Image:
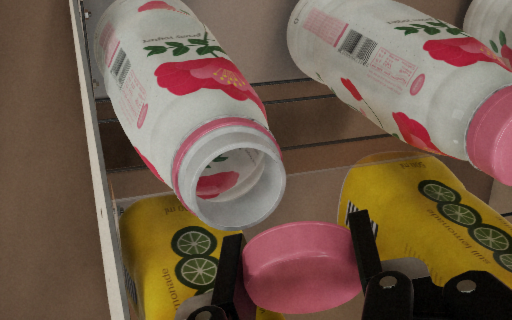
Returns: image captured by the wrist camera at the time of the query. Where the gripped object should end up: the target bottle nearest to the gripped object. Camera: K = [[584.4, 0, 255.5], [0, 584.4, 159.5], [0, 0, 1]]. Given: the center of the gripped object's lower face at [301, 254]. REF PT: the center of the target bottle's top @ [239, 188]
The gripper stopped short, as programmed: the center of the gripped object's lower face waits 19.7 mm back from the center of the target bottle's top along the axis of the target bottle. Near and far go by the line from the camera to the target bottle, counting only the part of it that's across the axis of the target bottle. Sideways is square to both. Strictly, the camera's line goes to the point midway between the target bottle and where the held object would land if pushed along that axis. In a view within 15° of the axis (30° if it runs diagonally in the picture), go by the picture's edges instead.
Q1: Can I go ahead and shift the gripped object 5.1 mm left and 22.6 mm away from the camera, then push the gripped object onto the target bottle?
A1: Not yet. That move goes the wrong way. Tilt the gripped object's rear end 23.3° right and 14.4° toward the camera, pivoting on its leading end. Move the gripped object 5.1 mm left and 22.6 mm toward the camera. Then push it straight on.

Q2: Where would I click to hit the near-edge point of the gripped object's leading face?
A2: [275, 225]

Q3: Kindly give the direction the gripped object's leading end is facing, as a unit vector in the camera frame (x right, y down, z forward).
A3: [-0.06, -0.76, 0.65]

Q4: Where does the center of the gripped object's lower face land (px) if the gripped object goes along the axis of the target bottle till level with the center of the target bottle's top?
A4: [280, 224]
